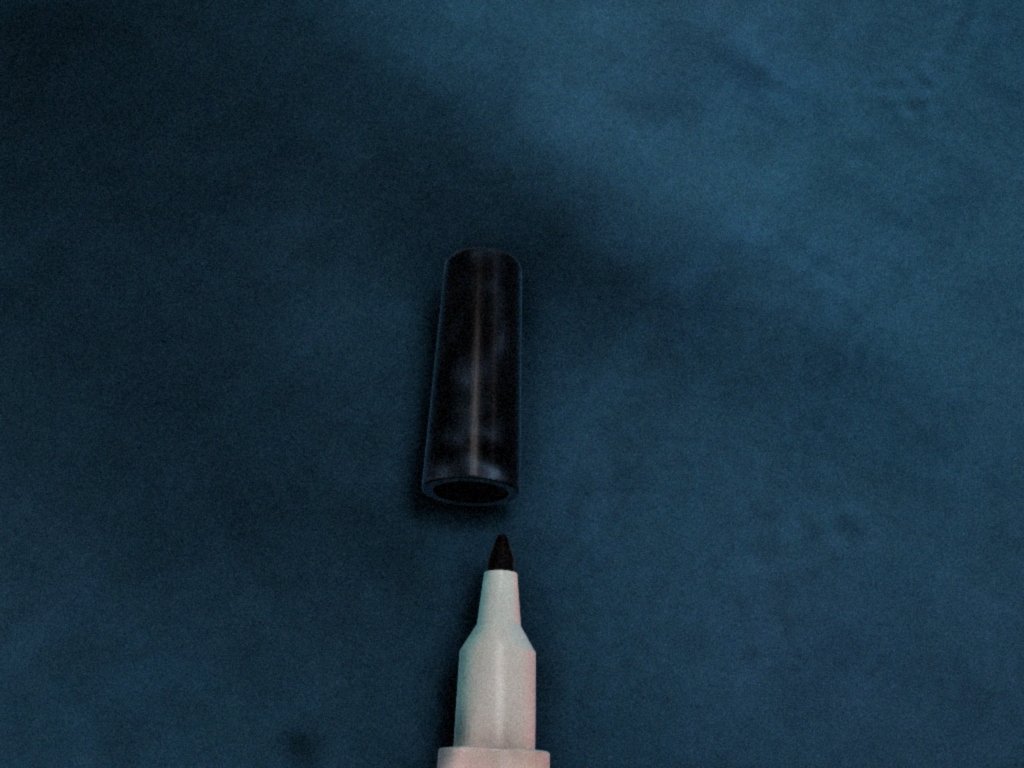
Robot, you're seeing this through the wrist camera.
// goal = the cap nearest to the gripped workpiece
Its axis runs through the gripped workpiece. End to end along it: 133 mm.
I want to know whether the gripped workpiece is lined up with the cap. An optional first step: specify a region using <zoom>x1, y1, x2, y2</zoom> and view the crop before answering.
<zoom>340, 398, 710, 768</zoom>
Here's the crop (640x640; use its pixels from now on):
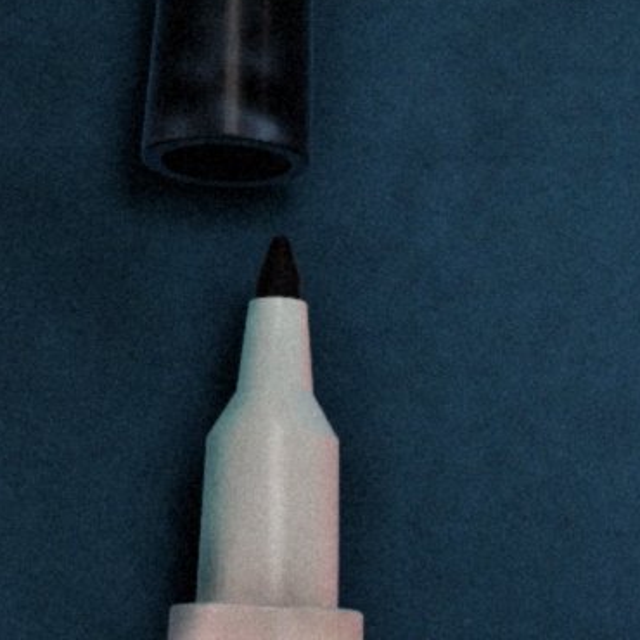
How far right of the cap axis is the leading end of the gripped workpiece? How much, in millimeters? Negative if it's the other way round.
5.4
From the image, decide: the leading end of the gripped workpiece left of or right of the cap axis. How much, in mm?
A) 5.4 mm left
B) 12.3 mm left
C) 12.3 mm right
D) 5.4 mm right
D
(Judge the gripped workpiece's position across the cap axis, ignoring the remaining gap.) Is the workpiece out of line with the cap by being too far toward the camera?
Yes
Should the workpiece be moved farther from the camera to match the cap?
Yes
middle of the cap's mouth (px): (226, 163)
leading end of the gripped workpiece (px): (280, 238)
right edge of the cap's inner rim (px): (291, 166)
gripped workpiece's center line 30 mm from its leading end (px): (267, 584)
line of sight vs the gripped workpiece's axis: 75.4 degrees
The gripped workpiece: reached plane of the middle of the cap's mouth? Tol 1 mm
no
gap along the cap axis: 8.1 mm
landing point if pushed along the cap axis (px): (284, 153)
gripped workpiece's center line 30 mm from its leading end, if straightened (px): (265, 584)
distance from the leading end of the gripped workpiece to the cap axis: 6.7 mm
